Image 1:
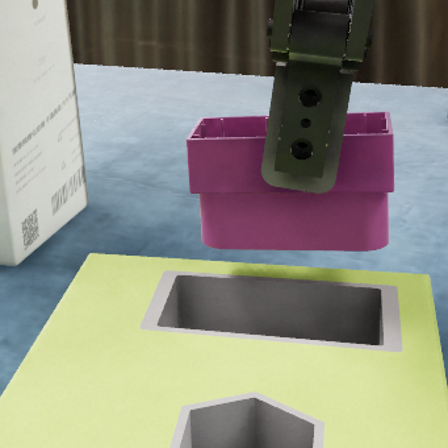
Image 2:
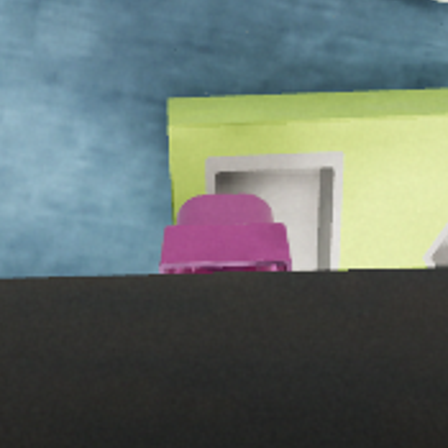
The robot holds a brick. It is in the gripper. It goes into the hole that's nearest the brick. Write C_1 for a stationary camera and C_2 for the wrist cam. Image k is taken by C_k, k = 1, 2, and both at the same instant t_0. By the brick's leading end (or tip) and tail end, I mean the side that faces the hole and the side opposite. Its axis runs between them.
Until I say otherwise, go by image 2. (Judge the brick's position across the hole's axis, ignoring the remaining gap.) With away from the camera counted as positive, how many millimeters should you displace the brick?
9.0 mm
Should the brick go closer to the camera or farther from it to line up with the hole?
Farther
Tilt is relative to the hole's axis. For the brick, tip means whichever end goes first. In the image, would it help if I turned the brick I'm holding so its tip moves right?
No
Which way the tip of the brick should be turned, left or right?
It should be turned to the left.
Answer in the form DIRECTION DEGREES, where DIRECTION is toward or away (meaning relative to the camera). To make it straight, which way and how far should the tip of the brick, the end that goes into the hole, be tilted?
away 2
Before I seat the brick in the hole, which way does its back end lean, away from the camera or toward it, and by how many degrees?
Away from the camera, by 2 degrees.
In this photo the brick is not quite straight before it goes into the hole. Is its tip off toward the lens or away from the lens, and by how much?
Toward the lens, 2°
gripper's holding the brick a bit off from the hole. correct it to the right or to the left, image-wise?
to the right
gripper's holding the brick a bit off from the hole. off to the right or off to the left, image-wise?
to the left
